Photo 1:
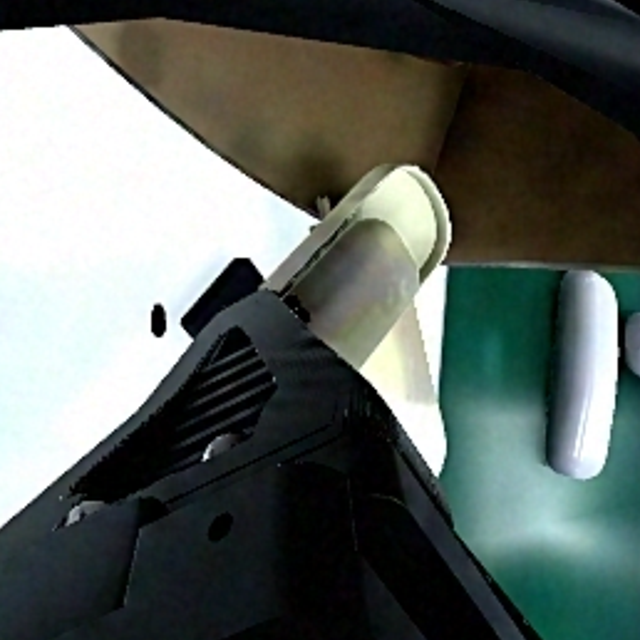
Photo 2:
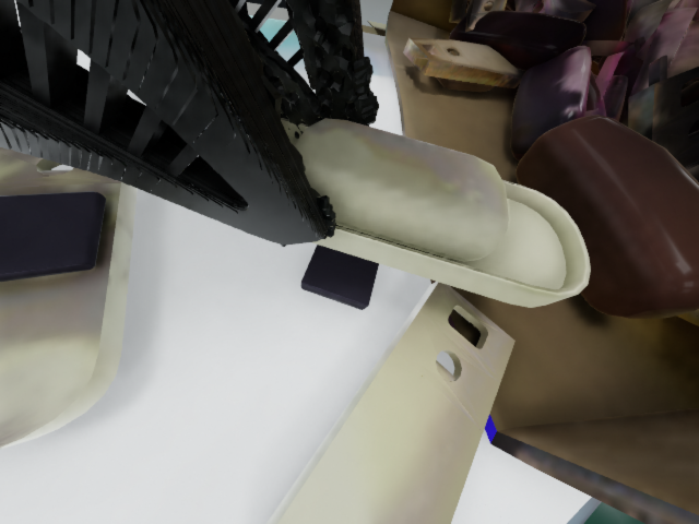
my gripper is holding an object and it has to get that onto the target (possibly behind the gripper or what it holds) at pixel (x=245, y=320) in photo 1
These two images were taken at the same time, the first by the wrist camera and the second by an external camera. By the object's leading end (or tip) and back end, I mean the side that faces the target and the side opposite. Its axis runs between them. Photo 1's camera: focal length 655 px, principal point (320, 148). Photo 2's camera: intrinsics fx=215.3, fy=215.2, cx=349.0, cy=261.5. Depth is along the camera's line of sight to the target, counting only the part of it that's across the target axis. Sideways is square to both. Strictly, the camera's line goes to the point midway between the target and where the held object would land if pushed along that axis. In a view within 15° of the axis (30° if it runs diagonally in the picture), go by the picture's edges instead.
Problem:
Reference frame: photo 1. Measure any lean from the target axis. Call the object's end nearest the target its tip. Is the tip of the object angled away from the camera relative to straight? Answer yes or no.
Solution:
yes
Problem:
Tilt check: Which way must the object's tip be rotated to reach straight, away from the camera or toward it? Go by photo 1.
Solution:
The tip must be rotated 5° toward the camera.
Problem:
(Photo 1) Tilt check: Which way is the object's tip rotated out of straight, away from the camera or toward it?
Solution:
The tip is rotated 5° away from the camera.
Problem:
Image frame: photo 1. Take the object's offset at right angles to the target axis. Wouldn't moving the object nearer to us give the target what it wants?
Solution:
No
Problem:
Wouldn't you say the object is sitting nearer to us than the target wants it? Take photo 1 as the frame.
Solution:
Yes
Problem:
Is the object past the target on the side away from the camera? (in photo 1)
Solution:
No
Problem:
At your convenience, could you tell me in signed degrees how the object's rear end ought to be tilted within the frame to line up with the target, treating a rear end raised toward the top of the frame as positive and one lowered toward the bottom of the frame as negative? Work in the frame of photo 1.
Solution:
+5°
